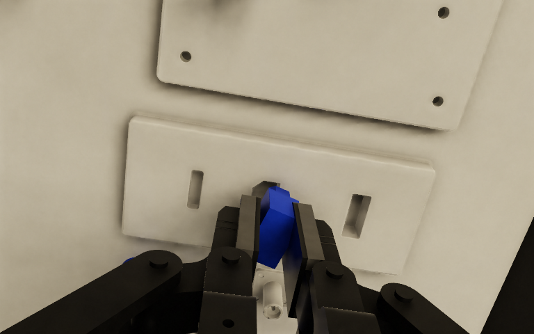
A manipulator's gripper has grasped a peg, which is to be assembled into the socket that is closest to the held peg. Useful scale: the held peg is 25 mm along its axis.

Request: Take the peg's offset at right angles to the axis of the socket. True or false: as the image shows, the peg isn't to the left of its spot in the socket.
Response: True

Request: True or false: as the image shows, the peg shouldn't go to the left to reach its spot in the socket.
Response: False
